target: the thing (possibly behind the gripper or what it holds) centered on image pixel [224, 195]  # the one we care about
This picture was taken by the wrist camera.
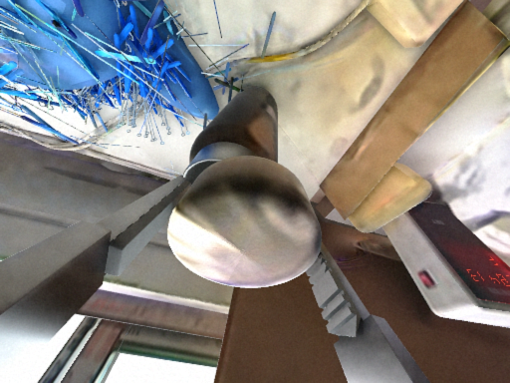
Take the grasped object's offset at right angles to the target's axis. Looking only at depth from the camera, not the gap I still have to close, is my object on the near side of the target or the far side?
It's on the near side.
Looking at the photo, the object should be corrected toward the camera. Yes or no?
No
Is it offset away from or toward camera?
Toward
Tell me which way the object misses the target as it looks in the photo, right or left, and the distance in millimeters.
Right, 18 millimeters
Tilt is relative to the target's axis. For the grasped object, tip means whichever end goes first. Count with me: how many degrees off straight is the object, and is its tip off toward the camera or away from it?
10 degrees, away from the camera.
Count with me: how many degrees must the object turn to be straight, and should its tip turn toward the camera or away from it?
10 degrees, toward the camera.
